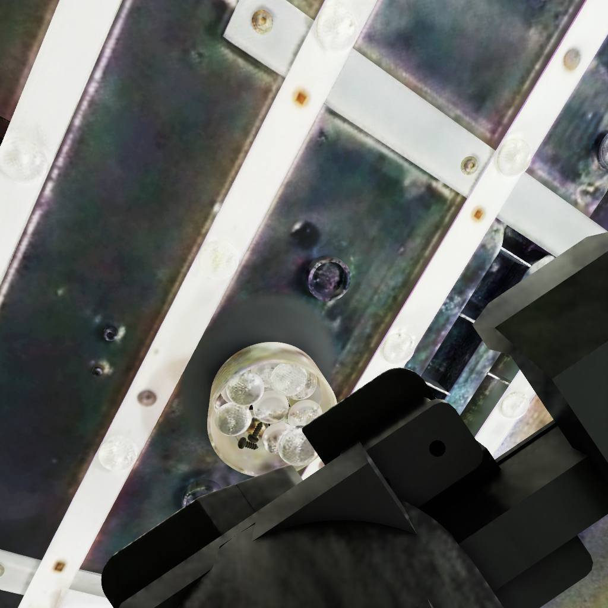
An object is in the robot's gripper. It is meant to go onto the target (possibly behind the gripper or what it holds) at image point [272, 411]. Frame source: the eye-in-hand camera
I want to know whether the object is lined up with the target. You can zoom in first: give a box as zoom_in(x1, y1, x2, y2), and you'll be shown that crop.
zoom_in(210, 320, 360, 470)
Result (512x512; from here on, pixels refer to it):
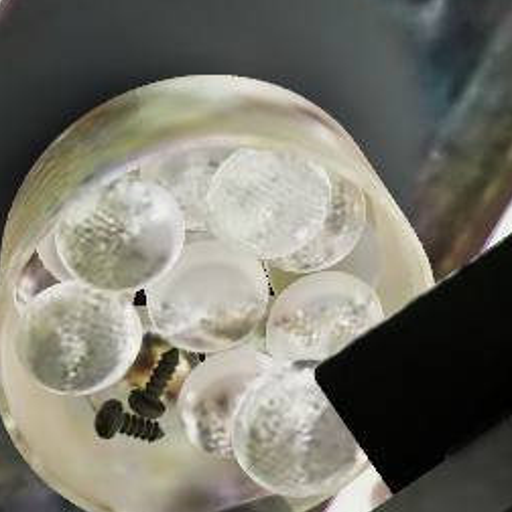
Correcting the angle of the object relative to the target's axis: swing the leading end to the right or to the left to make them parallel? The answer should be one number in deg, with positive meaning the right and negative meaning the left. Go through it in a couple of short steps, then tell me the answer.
Leading end at (303, 423)
10 mm back along its center line: (316, 472)
If it were straight, that would be at (320, 480)
The difference has a component of 2.2 px to the left
At about 9.87 px/mm, that's 2.2 / 9.87 = 0.2 mm
Its rear end leans asin(0.2 / 10) = 1° that way, so its leading end points to the right
Answer: -1
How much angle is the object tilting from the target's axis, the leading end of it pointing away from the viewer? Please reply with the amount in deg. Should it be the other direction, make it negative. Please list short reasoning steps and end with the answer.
If it were straight, the object would be seen about 35° from end-on
It's seen about 30° from end-on
Its rear end leans 35 - 30 = 5° toward the viewer, so its leading end points away from the viewer
Answer: 5
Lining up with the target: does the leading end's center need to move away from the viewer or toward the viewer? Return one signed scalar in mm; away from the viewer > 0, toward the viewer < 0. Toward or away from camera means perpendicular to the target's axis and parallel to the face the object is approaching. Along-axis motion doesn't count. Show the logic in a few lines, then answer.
Leading end at (303, 423), target at (211, 310)
Gap along the axis ≈ 31.7 mm
Pushed straight on, it lands at (259, 279)
Its miss has a component of 15.7 px toward the viewer
Scale that way ≈ 6.91 px/mm
Offset = 15.7 / 6.91 = 2.3 mm
Answer: 2.3
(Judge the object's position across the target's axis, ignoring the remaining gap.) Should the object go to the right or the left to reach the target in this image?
The left
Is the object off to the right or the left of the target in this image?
The right
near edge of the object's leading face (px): (286, 359)
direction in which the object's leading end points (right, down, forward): [-0.14, -0.20, 0.97]
